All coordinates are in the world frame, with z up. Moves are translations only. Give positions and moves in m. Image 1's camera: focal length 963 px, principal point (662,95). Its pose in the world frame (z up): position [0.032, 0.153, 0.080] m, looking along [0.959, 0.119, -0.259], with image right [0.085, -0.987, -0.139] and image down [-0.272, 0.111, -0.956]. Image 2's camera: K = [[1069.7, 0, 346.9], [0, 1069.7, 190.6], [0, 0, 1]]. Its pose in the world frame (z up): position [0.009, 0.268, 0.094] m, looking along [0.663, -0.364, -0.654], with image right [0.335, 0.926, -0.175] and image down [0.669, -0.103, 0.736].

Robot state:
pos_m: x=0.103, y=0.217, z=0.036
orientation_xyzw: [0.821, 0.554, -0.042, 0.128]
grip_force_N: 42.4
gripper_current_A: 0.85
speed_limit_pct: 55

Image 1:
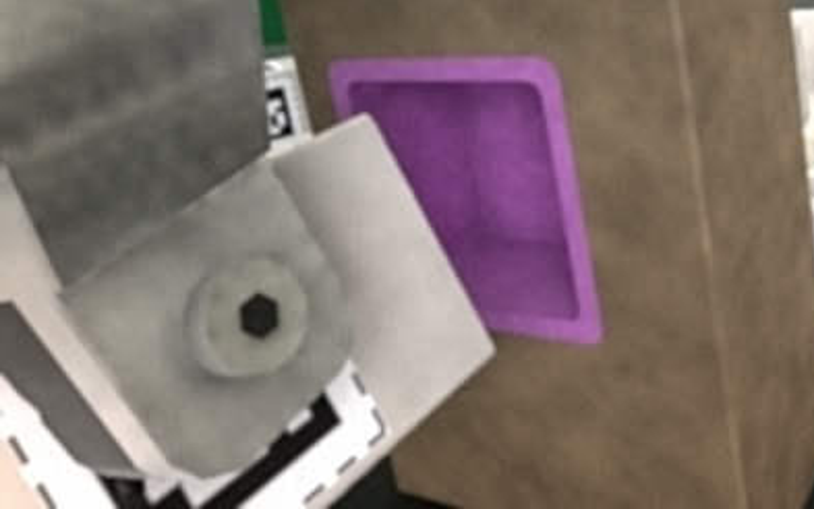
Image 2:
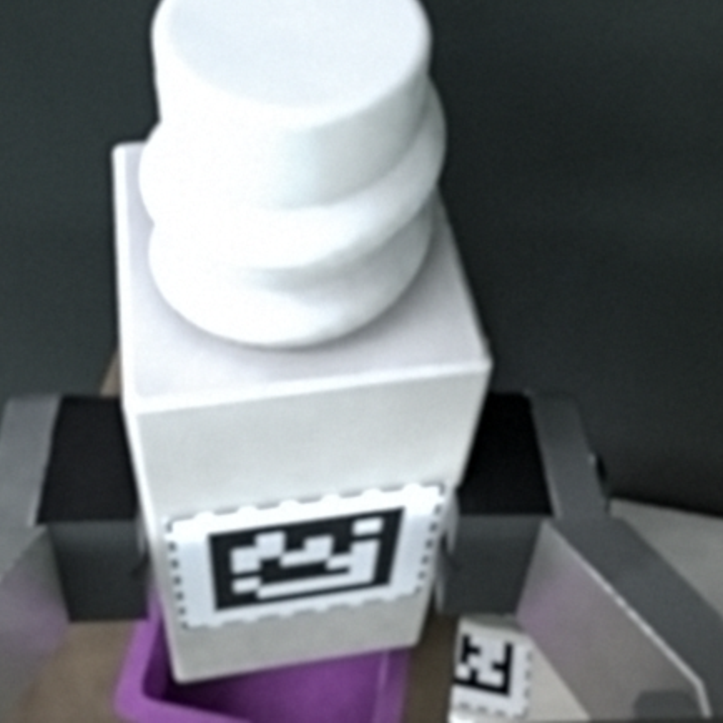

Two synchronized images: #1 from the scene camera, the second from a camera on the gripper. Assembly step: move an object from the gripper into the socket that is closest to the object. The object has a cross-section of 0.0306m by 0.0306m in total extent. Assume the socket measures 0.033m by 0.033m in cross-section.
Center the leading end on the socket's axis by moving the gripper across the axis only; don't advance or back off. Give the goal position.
x=0.103, y=0.217, z=0.036
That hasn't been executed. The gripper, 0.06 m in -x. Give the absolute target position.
x=0.043, y=0.217, z=0.036
